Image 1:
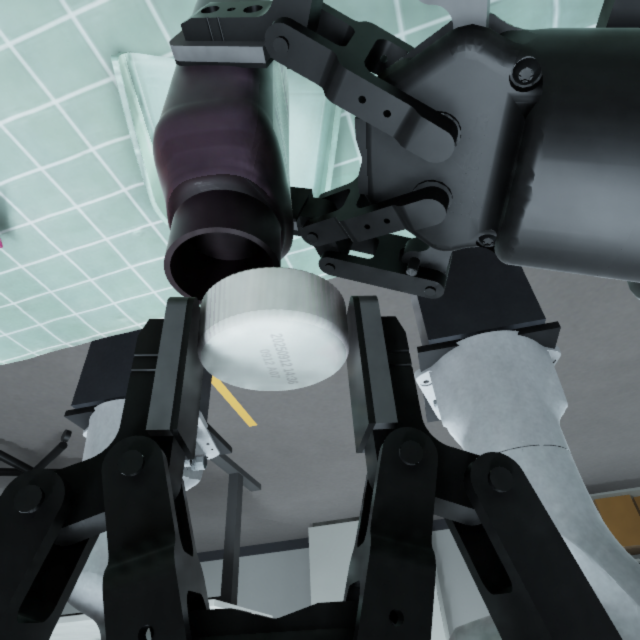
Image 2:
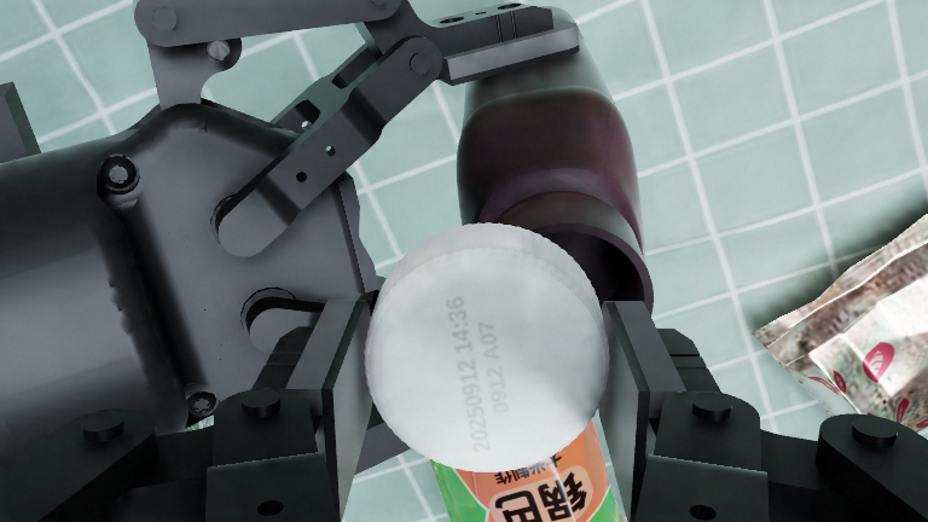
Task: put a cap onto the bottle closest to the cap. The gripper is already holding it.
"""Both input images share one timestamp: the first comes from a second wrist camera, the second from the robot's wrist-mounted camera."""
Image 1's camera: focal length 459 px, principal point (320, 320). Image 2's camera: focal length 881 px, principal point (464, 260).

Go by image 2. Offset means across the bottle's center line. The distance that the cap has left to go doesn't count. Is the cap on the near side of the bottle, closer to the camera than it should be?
Yes
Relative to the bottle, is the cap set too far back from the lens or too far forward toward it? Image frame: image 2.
Too far forward toward the lens, 3.7 mm.
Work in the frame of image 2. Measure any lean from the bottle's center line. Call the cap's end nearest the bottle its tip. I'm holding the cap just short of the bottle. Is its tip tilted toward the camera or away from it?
Away from the camera.
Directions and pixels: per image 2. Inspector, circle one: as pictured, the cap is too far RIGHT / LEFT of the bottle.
Left
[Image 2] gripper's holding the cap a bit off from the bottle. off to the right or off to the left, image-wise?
to the left
